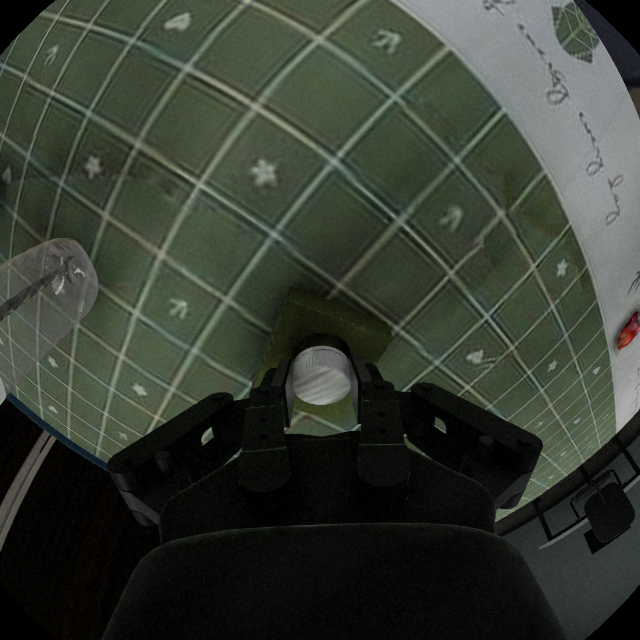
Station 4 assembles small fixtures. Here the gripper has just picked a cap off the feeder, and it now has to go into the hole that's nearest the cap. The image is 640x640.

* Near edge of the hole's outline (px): [319, 332]
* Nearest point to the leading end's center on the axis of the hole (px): [321, 366]
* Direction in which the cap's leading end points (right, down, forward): [-0.03, -0.58, 0.81]
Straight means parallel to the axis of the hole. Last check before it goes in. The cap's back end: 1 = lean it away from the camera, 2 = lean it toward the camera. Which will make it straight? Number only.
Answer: 2
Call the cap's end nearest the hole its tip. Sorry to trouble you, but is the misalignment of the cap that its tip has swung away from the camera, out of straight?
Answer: No
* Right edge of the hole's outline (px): [350, 356]
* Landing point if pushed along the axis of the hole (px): [320, 357]
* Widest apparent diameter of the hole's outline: 60 px
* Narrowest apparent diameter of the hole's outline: 47 px
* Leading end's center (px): [321, 366]
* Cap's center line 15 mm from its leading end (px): [322, 386]
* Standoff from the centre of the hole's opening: 8.2 mm
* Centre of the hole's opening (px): [321, 357]
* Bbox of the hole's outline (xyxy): [291, 332, 350, 379]
